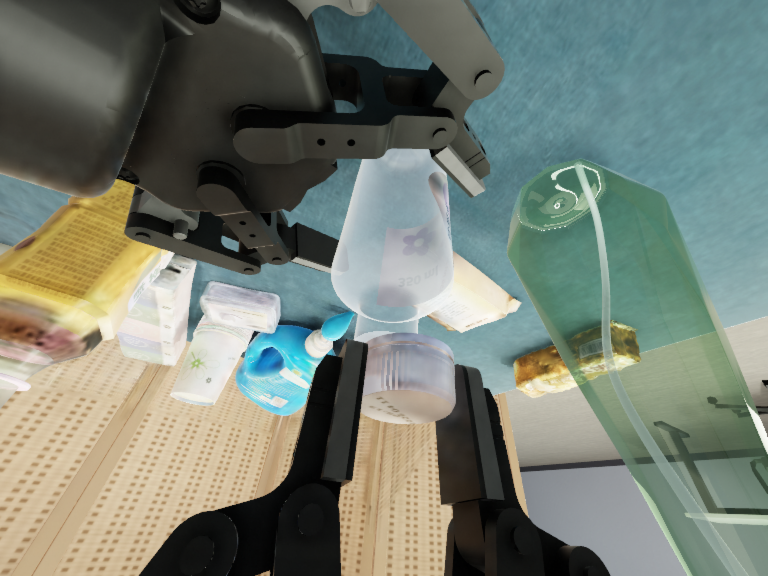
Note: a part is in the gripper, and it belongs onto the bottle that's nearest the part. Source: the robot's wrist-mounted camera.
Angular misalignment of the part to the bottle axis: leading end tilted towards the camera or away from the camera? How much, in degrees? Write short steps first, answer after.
If it were straight, the part would be seen about 65° from end-on
It's seen about 62° from end-on
Its rear end leans 65 - 62 = 3° towards the camera, so its leading end points away from the camera
So: 3° away

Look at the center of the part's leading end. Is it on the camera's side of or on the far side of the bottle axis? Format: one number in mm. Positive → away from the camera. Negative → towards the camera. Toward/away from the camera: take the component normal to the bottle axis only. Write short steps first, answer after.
Leading end at [405, 358], bottle at [385, 347]
Gap along the axis ≈ 8.0 mm
Pushed straight on, it lands at [405, 337]
Its miss has a component of 10.7 px towards the camera
Scale that way ≈ 1.26 px/mm
Offset = 10.7 / 1.26 = 8.5 mm
So: -8.5

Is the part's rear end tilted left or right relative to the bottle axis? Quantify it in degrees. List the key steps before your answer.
Leading end at [405, 358]
10 mm back along its center line: [405, 385]
If it were straight, that would be at [404, 386]
The difference has a component of 0.5 px right
At about 3.06 px/mm, that's 0.5 / 3.06 = 0.2 mm
Its rear end leans asin(0.2 / 10) = 1° that way, so its leading end points left
So: 1° right

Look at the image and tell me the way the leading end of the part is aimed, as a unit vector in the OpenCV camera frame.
[0.06, -0.75, 0.66]

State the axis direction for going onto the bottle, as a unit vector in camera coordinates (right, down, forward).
[0.07, -0.78, 0.62]

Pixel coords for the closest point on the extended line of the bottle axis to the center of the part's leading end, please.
[383, 366]
